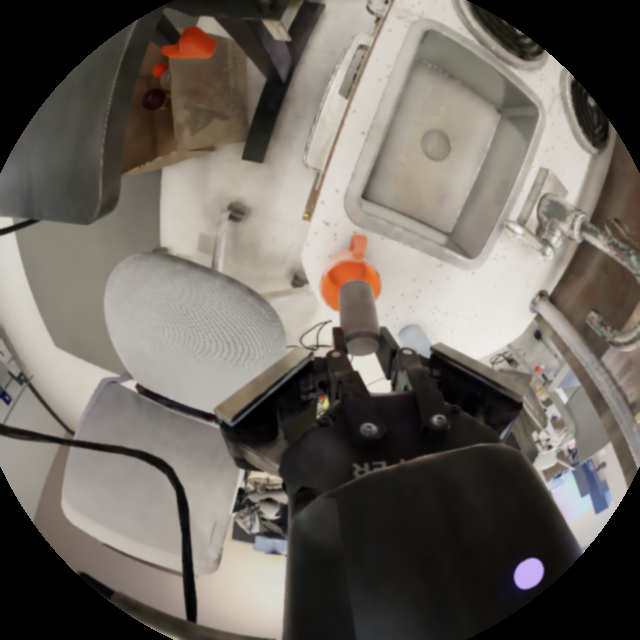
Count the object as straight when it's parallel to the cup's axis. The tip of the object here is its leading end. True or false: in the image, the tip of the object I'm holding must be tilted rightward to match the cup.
False
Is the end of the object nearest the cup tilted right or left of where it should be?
right
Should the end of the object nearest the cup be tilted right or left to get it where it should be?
left
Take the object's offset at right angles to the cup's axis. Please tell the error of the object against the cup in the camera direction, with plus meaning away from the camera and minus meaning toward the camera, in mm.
-13.0 mm
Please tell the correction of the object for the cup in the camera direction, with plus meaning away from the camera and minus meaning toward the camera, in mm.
+13.0 mm
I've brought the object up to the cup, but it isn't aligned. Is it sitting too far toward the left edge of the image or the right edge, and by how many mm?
The right edge, 3.3 mm
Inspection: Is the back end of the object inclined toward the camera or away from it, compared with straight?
The back end is inclined 13° away from the camera.
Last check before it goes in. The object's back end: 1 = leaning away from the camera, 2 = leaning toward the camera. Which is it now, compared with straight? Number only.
1
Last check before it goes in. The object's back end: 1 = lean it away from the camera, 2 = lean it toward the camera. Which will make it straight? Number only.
2
